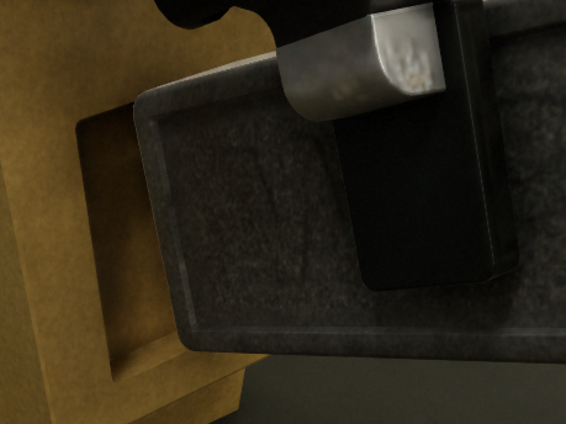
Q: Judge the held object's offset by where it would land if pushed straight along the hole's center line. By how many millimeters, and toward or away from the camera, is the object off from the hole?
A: 3 mm away from the camera.
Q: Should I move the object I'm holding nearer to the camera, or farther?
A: I should move it nearer.
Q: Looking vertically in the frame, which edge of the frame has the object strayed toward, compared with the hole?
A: The top edge
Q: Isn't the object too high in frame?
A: Yes
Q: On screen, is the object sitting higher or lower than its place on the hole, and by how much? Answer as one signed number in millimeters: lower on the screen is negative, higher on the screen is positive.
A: +6 mm
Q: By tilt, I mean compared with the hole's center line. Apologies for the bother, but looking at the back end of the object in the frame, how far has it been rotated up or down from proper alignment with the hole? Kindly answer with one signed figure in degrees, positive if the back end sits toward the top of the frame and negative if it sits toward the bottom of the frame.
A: +9°
